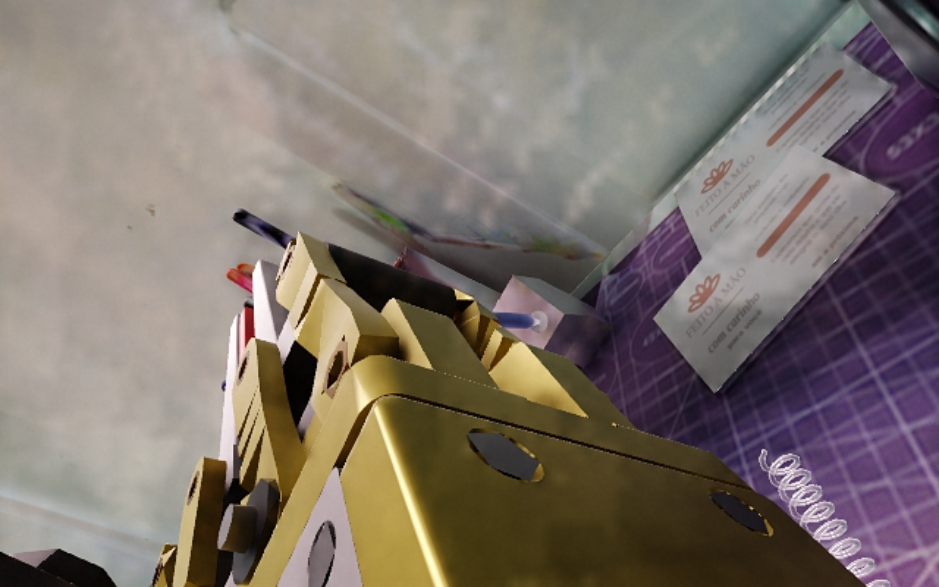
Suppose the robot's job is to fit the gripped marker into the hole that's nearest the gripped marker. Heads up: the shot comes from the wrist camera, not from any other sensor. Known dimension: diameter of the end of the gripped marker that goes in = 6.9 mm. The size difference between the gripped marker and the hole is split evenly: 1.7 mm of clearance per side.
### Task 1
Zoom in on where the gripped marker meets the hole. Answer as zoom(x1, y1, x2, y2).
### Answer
zoom(470, 240, 620, 390)
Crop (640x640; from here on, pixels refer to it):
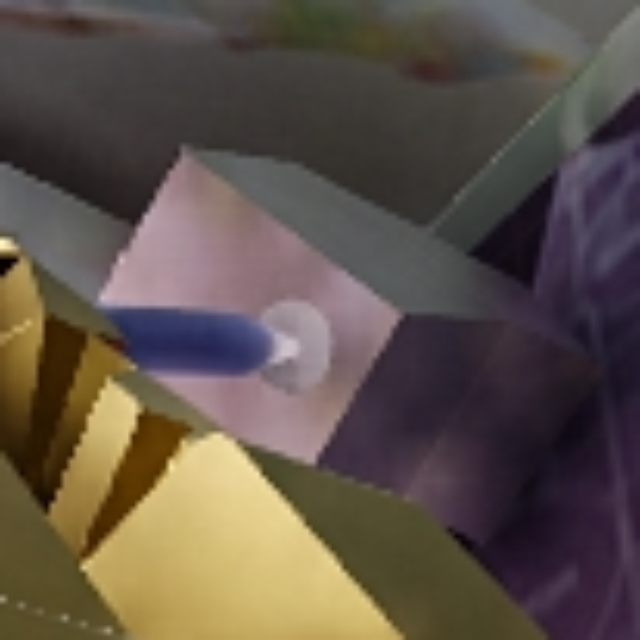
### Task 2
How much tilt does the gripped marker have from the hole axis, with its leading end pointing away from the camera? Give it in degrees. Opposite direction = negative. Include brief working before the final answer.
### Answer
Leading end at (294, 347)
30 mm back along its center line: (165, 342)
If it were straight, that would be at (146, 342)
The difference has a component of 18.3 px nearer to the camera
At about 8.26 px/mm, that's 18.3 / 8.26 = 2.2 mm
Its tail end leans asin(2.2 / 30) = 4° that way, so its leading end points further from the camera
Final answer: +4
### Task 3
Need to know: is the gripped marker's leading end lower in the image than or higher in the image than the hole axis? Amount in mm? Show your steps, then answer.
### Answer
Leading end at (294, 347), hole at (291, 346)
Gap along the axis ≈ 2.1 mm
Pushed straight in, it lands at (303, 347)
Its miss has a component of 1.3 px toward the bottom of the picture
Scale that way ≈ 9.03 px/mm
Offset = 1.3 / 9.03 = 0.1 mm
Final answer: lower, 0.1 mm
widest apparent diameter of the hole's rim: 93 px
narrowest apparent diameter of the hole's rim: 79 px
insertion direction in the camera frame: [0.59, 0.05, 0.81]
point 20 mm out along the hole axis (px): (196, 342)
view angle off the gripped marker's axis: 26 deg
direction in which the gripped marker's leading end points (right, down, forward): [0.53, 0.06, 0.85]
